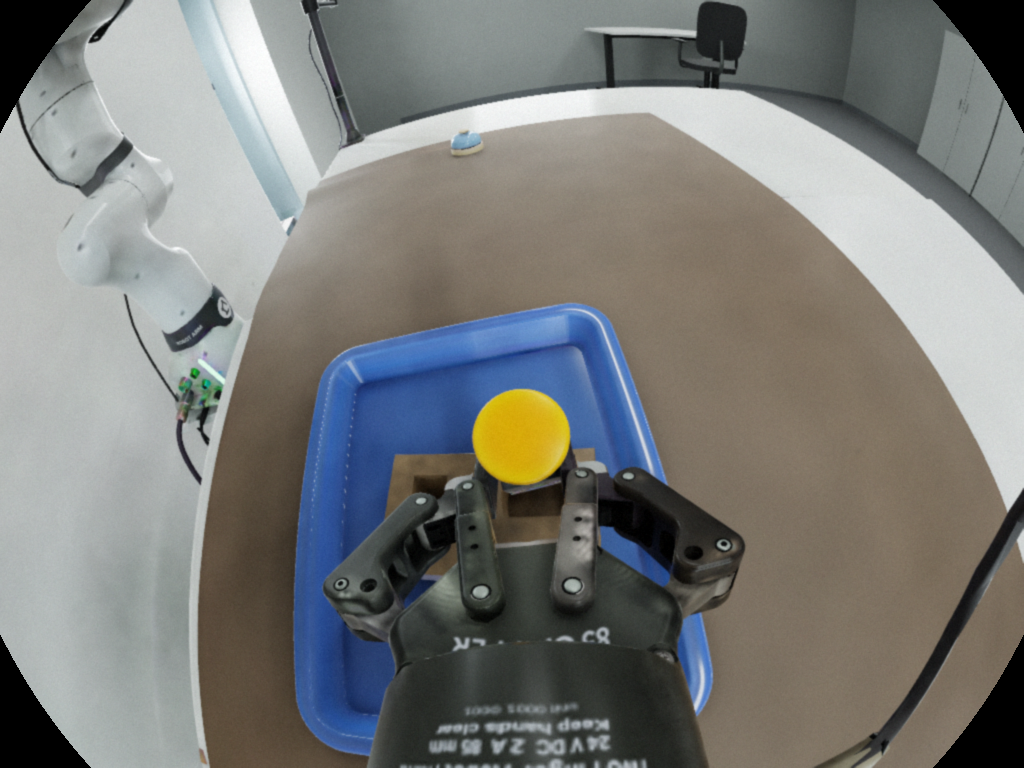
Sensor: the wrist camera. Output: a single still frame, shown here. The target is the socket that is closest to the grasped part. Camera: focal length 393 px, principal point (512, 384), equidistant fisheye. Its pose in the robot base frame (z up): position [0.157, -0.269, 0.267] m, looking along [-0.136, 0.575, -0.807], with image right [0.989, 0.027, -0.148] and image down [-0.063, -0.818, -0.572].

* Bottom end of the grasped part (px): (533, 464)
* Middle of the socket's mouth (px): (533, 490)
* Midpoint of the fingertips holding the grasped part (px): (525, 449)
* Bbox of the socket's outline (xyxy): [500, 464, 566, 517]
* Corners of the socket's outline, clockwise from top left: (502, 467), (564, 464), (566, 515), (500, 517)
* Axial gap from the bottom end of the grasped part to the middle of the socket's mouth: 27 mm
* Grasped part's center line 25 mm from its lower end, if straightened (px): (528, 445)
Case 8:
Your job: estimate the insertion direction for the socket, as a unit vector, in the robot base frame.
[0.00, 0.00, -1.00]
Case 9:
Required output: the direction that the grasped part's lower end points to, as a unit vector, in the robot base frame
[-0.03, 0.25, -0.97]
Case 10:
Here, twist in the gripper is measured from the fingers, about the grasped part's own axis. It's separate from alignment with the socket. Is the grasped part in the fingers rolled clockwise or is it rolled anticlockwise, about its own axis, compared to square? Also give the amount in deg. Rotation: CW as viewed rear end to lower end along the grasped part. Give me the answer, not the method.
8° anticlockwise
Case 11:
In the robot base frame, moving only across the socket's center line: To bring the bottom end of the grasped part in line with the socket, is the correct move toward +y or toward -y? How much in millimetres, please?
6 mm -y
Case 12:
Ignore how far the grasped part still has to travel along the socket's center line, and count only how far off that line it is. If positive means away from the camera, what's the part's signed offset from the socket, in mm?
+5 mm
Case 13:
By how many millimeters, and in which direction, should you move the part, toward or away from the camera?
5 mm toward the camera
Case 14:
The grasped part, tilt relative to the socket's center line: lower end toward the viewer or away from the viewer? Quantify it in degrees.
15° away
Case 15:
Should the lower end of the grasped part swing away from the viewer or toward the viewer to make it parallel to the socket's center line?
Toward
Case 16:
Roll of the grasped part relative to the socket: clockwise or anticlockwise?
Anticlockwise
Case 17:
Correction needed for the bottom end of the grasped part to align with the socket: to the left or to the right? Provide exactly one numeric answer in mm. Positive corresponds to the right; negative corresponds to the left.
-4
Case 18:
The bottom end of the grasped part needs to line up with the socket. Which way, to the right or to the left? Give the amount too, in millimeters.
4 mm left
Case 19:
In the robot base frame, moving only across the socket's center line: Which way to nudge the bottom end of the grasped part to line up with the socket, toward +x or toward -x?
-x
